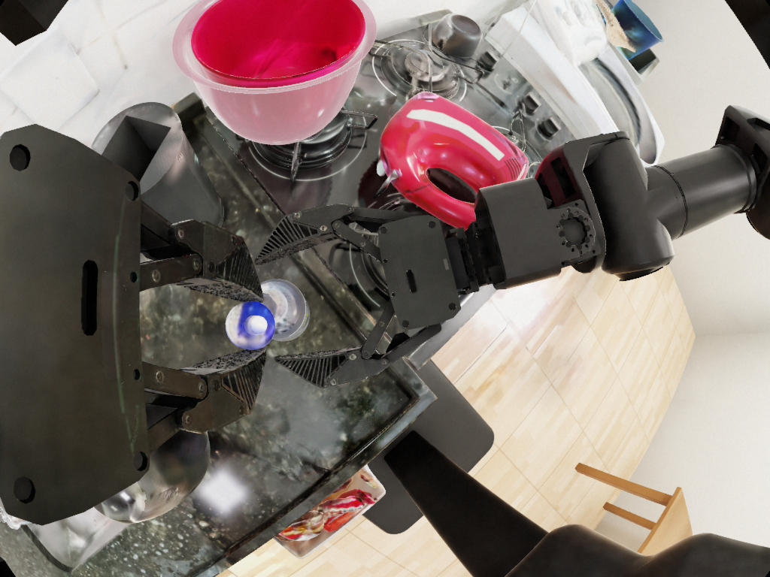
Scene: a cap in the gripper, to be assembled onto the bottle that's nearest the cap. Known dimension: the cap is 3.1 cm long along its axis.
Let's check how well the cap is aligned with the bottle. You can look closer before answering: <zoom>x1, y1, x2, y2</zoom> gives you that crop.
<zoom>200, 260, 330, 390</zoom>
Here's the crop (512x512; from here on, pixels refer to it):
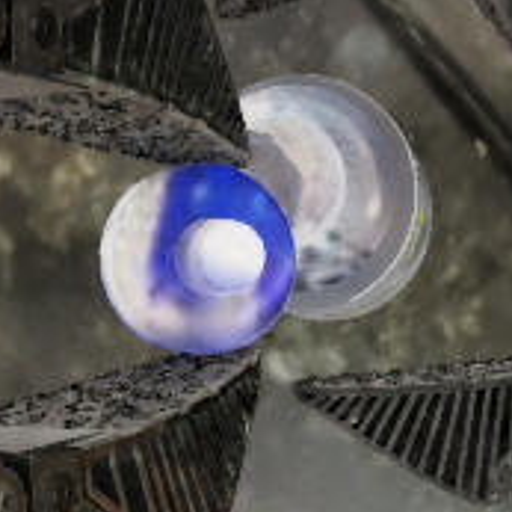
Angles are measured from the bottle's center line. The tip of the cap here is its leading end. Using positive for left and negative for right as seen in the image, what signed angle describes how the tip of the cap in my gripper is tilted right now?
21°
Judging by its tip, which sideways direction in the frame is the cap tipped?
Left
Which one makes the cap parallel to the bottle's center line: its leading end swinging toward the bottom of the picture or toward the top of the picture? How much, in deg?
1 deg up
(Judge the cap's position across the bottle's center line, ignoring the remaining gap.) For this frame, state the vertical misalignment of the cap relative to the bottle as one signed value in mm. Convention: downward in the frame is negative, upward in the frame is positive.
-12 mm
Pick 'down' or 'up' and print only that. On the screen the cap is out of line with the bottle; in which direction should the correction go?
up
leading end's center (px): (187, 259)
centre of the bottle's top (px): (235, 192)
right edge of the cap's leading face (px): (273, 263)
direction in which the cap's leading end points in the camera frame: [-0.59, 0.12, 0.80]
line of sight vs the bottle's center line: 8 deg
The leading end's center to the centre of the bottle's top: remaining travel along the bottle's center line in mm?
Hard to tell from nearly end-on: roughly 16 to 41 mm. A side view would settle it.
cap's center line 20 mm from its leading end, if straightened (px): (166, 258)
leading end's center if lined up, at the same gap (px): (219, 184)
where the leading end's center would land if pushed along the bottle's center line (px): (206, 260)
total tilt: 21 deg
